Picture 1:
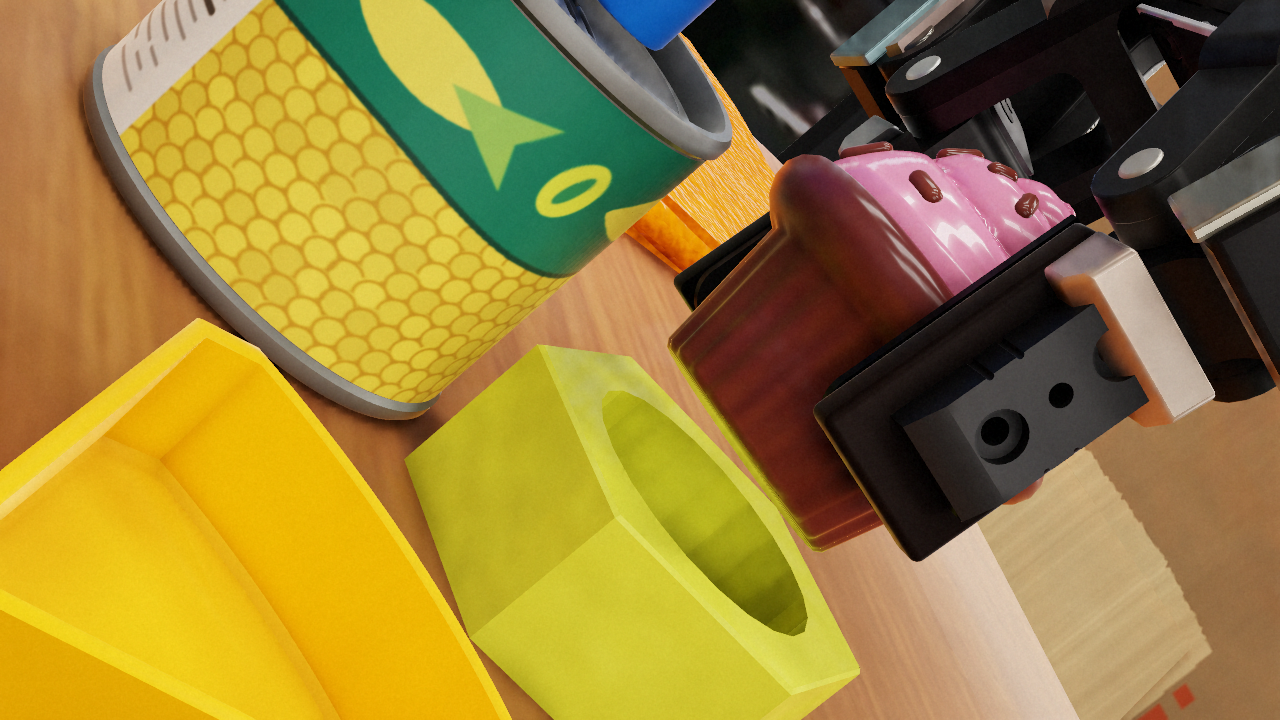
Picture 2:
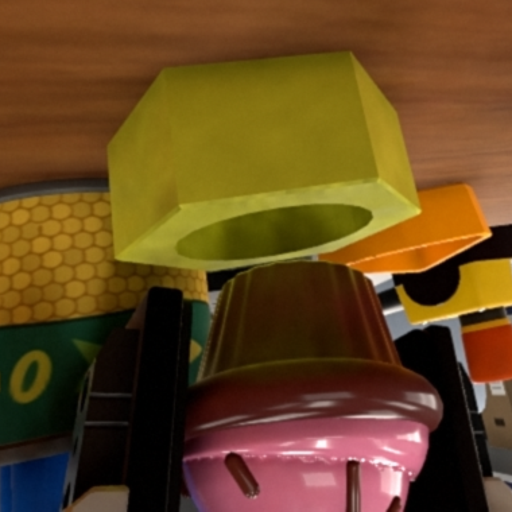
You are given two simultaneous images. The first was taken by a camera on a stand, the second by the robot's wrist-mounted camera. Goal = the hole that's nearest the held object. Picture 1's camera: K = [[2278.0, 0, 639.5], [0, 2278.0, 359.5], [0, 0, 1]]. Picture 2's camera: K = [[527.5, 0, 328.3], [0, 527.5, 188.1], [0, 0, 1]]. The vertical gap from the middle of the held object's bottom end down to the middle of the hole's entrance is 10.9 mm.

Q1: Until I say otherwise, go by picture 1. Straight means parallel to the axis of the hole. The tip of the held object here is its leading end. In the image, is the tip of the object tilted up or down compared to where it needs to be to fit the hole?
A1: up

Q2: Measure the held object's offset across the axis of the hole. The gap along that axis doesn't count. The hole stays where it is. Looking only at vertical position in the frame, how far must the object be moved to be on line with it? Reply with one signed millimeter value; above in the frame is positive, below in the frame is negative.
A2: -3.4 mm

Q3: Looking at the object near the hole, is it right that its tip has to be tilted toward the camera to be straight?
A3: No

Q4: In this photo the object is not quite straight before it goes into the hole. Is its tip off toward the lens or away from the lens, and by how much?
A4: Toward the lens, 17°

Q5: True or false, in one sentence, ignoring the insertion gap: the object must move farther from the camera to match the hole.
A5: True, it must move farther from the camera.
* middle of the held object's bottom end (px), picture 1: (739,448)
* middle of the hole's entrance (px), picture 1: (706,510)
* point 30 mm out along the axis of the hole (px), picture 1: (882,367)
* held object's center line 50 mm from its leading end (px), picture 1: (1061,219)
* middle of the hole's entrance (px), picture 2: (276,235)
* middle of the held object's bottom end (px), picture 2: (297,292)
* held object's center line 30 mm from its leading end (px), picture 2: (304,445)
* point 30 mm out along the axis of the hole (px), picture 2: (301,389)
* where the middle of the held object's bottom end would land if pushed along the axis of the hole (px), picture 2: (289,243)
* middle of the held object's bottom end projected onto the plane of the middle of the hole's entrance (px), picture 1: (675,501)
